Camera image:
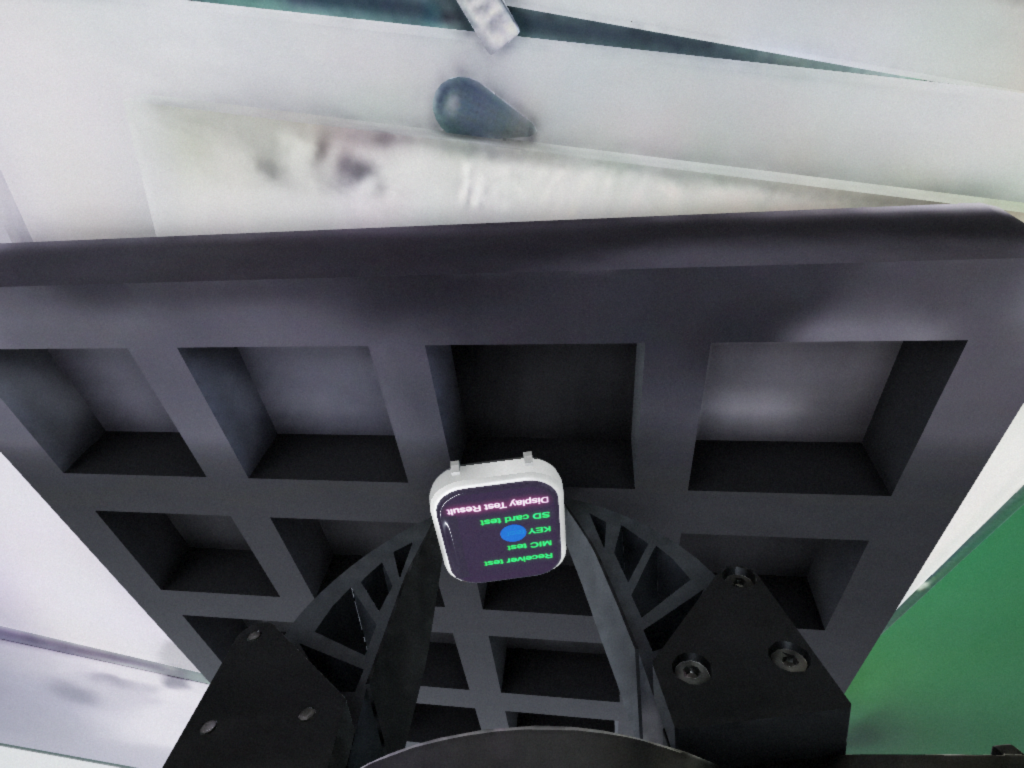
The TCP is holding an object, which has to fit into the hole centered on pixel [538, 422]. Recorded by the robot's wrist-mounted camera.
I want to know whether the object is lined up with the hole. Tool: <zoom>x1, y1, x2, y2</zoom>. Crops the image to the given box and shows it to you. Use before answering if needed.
<zoom>220, 270, 680, 730</zoom>
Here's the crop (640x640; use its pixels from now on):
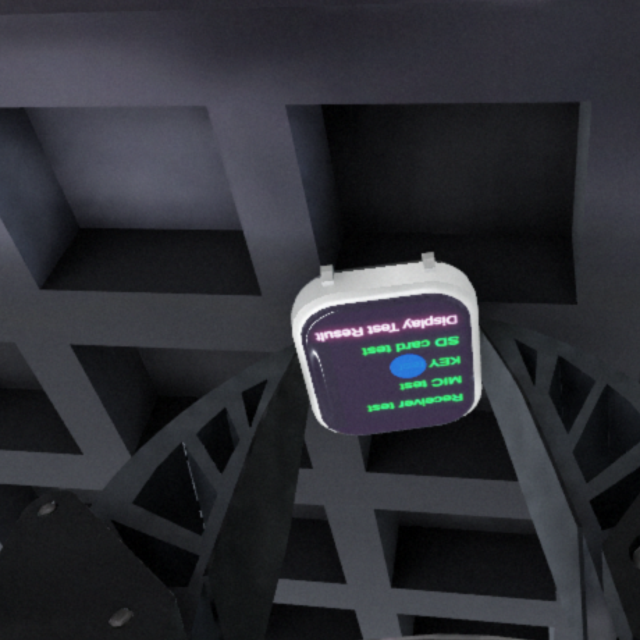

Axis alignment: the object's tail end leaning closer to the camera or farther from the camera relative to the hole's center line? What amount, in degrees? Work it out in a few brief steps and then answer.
If it were straight, the object would be seen about 51° from end-on
It's seen about 49° from end-on
Its tail end leans 51 - 49 = 2° closer to the camera, so its leading end points farther from the camera
Answer: closer, 2 degrees

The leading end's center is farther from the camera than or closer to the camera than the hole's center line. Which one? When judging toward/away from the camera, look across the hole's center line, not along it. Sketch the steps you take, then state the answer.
Leading end at (388, 328), hole at (442, 212)
Gap along the axis ≈ 9.1 mm
Pushed straight in, it lands at (393, 296)
Its miss has a component of 89.9 px farther from the camera
Scale that way ≈ 3.3 px/mm
Offset = 89.9 / 3.3 = 27.2 mm
Answer: farther

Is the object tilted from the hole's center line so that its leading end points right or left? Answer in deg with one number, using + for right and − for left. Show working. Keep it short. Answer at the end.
Leading end at (388, 328)
10 mm back along its center line: (392, 365)
If it were straight, that would be at (382, 366)
The difference has a component of 9.7 px right
At about 4.87 px/mm, that's 9.7 / 4.87 = 2.0 mm
Its tail end leans asin(2.0 / 10) = 12° that way, so its leading end points left
Answer: -12
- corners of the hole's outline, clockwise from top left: (283, 103), (593, 100), (578, 305), (326, 298)
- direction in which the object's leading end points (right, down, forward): [-0.09, -0.59, 0.80]
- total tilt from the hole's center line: 12 degrees
